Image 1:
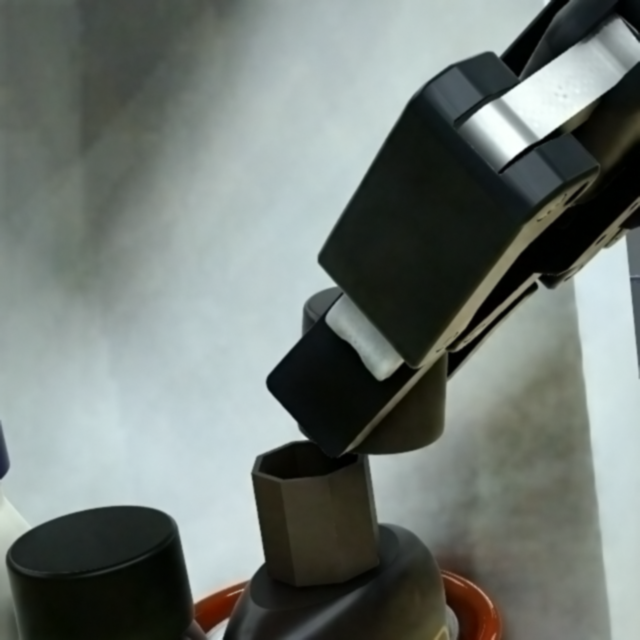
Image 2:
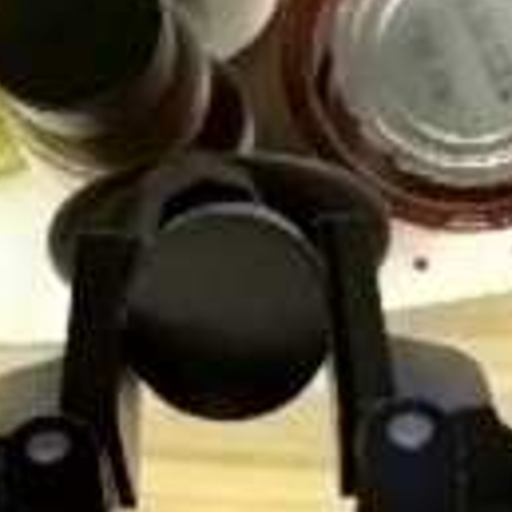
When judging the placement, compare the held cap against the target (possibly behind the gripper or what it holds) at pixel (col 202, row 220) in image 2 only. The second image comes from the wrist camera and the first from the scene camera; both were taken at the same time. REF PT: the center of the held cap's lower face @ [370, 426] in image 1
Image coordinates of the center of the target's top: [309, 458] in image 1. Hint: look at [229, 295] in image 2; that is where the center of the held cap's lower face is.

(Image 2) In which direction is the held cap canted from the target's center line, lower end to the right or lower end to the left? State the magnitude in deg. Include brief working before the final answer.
Lower end at [229, 295]
20 mm back along its center line: [227, 310]
If it were straight, that would be at [220, 288]
The difference has a component of 7.0 px to the right
At about 7.08 px/mm, that's 7.0 / 7.08 = 1.0 mm
Its back end leans asin(1.0 / 20) = 3° that way, so its lower end points to the left
So: left, 3°
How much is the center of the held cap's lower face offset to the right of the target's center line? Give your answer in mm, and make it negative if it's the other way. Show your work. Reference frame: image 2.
Lower end at [229, 295], target at [202, 220]
Gap along the axis ≈ 6.4 mm
Pushed straight on, it lands at [231, 297]
Its miss has a component of 29.7 px to the right
Scale that way ≈ 6.02 px/mm
Offset = 29.7 / 6.02 = 4.9 mm
So: 4.9
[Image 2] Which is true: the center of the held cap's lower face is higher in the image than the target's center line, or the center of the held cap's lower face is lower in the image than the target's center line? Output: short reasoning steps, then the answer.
Lower end at [229, 295], target at [202, 220]
Gap along the axis ≈ 6.4 mm
Pushed straight on, it lands at [231, 297]
Its miss has a component of 77.6 px toward the bottom of the picture
Scale that way ≈ 5.88 px/mm
Offset = 77.6 / 5.88 = 13.2 mm
So: lower
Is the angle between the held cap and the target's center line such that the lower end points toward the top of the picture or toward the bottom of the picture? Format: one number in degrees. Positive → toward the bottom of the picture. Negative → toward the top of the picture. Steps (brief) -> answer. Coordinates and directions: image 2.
Lower end at [229, 295]
20 mm back along its center line: [227, 310]
If it were straight, that would be at [220, 288]
The difference has a component of 22.5 px toward the bottom of the picture
At about 6.89 px/mm, that's 22.5 / 6.89 = 3.3 mm
Its back end leans asin(3.3 / 20) = 9° that way, so its lower end points toward the top of the picture
So: -9
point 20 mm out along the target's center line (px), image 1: [295, 368]
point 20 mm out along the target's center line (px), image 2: [190, 203]
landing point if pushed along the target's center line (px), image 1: [375, 455]
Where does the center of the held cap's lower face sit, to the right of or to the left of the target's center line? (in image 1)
right
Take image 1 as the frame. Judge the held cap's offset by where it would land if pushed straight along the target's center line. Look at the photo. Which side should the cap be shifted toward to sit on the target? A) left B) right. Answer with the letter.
A
